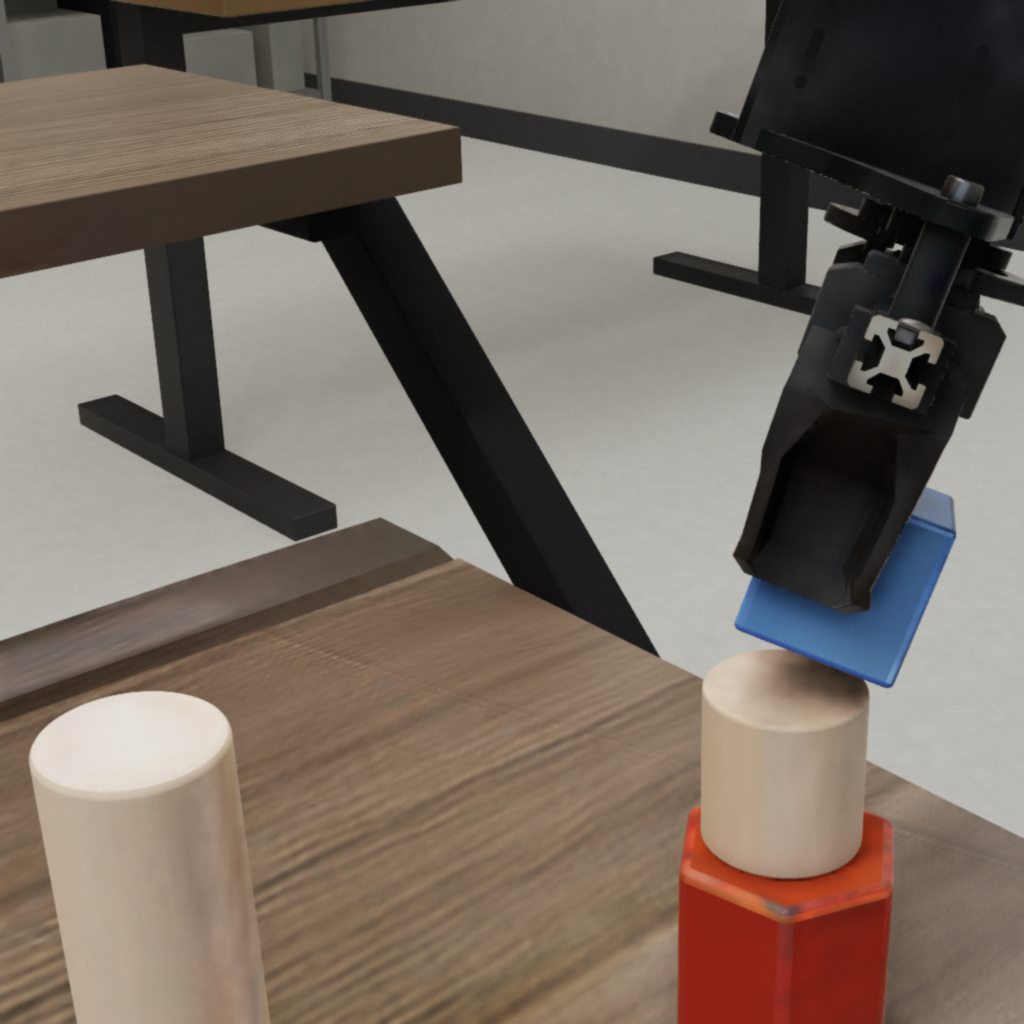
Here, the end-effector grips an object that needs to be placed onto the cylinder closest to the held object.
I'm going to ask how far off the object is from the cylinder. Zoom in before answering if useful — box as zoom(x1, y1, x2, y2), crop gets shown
zoom(540, 470, 990, 920)
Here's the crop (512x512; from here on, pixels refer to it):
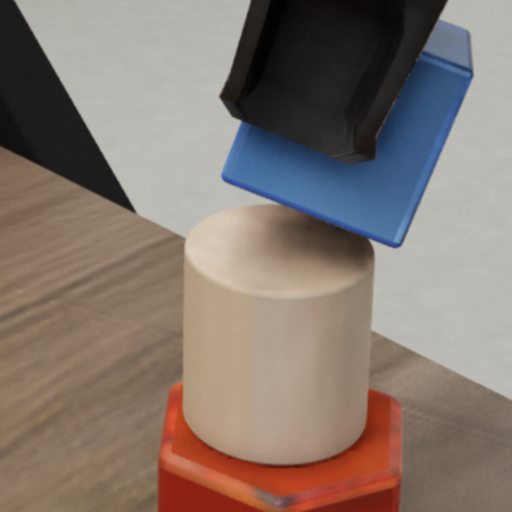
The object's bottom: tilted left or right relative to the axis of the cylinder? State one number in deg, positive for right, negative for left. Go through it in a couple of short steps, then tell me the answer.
Bottom at [314, 188]
10 mm back along its center line: [338, 130]
If it were straight, that would be at [317, 129]
The difference has a component of 21.2 px right
At about 6.74 px/mm, that's 21.2 / 6.74 = 3.1 mm
Its back end leans asin(3.1 / 10) = 18° that way, so its bottom points left
Answer: -18
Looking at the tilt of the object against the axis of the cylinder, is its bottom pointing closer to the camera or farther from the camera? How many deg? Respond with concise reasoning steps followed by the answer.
If it were straight, the object would be seen about 63° from end-on
It's seen about 74° from end-on
Its back end leans 74 - 63 = 11° farther from the camera, so its bottom points closer to the camera
Answer: closer, 11°
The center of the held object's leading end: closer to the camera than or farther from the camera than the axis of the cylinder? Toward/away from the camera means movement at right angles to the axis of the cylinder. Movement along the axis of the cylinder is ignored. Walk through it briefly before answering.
Bottom at [314, 188], cylinder at [279, 246]
Gap along the axis ≈ 8.2 mm
Pushed straight on, it lands at [312, 235]
Its miss has a component of 12.4 px farther from the camera
Scale that way ≈ 3.14 px/mm
Offset = 12.4 / 3.14 = 3.9 mm
Answer: farther
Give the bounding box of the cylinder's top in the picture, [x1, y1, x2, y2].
[184, 202, 374, 294]
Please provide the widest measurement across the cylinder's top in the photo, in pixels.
191 px
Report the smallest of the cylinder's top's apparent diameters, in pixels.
91 px
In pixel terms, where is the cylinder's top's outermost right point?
[376, 252]
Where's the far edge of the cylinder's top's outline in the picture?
[281, 202]
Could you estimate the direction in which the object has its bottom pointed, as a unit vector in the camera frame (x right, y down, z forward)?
[-0.31, 0.91, 0.28]
